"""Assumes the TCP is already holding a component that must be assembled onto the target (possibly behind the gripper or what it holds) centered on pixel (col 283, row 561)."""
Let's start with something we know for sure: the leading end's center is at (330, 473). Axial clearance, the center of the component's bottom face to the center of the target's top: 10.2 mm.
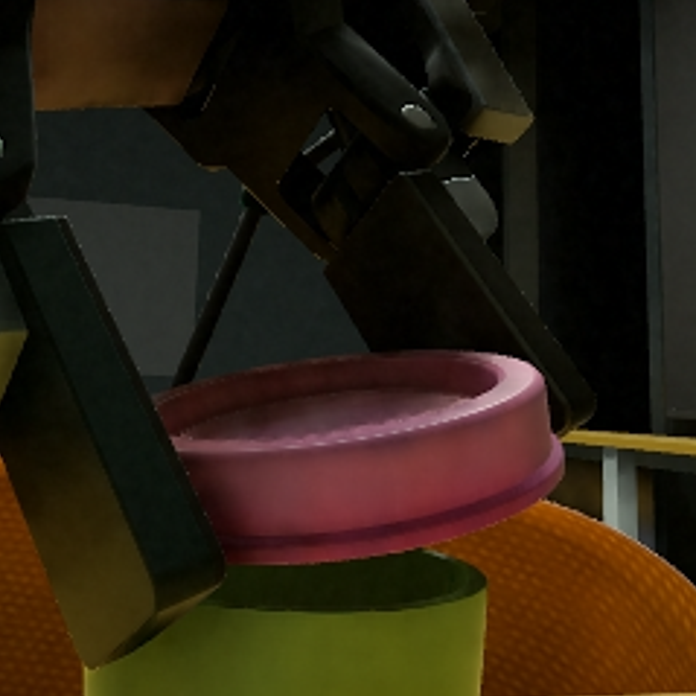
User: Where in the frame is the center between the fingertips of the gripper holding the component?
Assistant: (387, 545)

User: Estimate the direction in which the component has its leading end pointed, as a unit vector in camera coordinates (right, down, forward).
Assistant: [0.14, 0.99, 0.05]

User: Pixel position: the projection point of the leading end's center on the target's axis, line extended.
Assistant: (286, 469)

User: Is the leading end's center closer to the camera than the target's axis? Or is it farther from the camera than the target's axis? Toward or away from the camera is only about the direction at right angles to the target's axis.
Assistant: closer

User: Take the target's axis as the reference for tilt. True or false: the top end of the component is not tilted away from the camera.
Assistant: True

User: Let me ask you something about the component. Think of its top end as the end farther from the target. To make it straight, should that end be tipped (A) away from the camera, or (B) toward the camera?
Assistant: A

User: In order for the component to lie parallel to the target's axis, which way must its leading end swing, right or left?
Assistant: left

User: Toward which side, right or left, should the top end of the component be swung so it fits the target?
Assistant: right

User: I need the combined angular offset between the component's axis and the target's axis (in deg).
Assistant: 15
